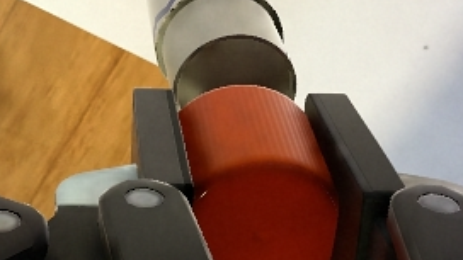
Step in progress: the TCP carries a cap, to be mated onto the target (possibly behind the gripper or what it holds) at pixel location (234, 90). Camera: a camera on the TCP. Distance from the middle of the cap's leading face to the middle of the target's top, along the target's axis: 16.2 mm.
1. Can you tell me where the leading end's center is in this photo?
(237, 152)
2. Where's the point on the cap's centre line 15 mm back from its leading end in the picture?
(250, 201)
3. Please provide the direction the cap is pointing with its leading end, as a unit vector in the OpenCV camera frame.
[-0.01, -0.47, 0.88]
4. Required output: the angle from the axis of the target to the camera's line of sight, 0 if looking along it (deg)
30
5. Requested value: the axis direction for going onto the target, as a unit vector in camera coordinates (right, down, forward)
[-0.03, -0.48, 0.88]
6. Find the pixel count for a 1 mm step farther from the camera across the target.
4.6
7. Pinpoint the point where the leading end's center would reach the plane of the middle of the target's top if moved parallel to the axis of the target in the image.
(223, 106)
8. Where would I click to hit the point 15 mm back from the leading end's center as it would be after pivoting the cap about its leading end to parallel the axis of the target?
(252, 202)
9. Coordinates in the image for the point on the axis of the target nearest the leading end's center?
(249, 135)
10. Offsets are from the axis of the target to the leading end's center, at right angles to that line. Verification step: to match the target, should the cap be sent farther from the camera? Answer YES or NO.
NO
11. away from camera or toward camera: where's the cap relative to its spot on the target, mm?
away from camera, 2.6 mm
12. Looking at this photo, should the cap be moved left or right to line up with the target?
It should be moved right.
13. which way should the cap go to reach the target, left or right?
right
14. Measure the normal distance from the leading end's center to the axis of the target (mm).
3.9
